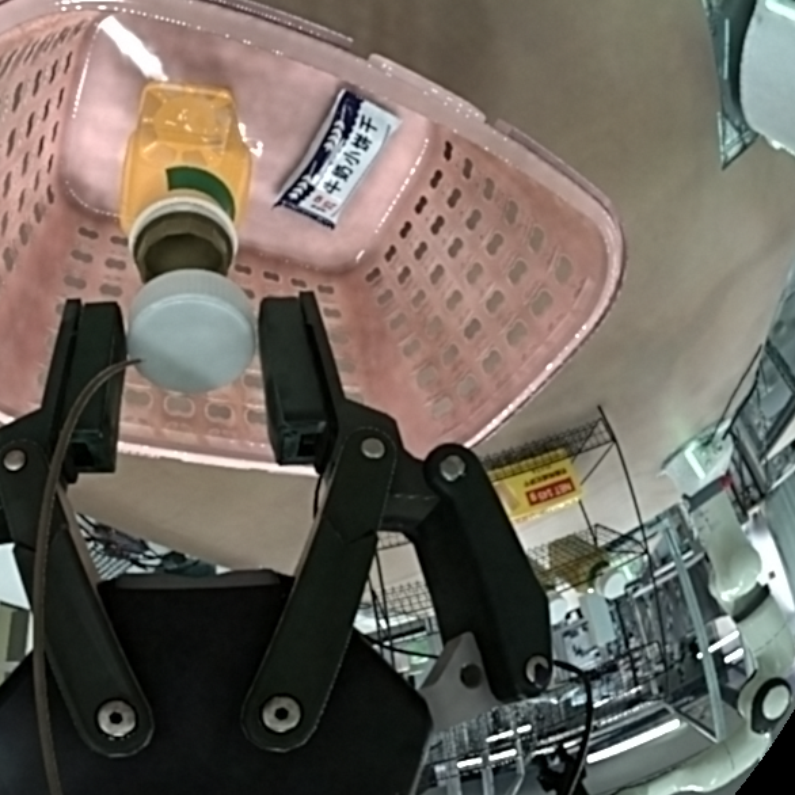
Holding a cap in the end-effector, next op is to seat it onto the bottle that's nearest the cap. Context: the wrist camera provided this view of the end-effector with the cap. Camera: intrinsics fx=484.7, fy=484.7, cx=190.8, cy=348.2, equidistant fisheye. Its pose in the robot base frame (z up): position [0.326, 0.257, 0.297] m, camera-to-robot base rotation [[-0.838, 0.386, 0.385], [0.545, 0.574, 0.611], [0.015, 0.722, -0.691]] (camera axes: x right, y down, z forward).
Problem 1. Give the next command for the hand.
Swing the cap's back end 5° farther from the camera, pivoting on its leading end. Move the cap 2.5 mm left and 3.1 mm farther from the camera. Then push it straight on.
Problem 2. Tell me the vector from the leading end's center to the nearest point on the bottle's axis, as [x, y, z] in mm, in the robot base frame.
[3.7, 1.2, 0.0]
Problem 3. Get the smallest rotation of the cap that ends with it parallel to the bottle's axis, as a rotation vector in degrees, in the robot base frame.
[-5, 2, 0]
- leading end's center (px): [191, 322]
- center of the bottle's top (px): [183, 267]
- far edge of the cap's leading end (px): [191, 368]
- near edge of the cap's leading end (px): [190, 268]
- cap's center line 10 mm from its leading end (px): [191, 343]
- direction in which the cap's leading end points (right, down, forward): [0.00, -0.66, 0.75]
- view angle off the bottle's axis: 37°
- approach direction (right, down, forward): [-0.01, -0.72, 0.69]
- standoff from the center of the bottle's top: 32.3 mm
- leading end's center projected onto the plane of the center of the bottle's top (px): [189, 261]
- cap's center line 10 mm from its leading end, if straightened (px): [191, 346]
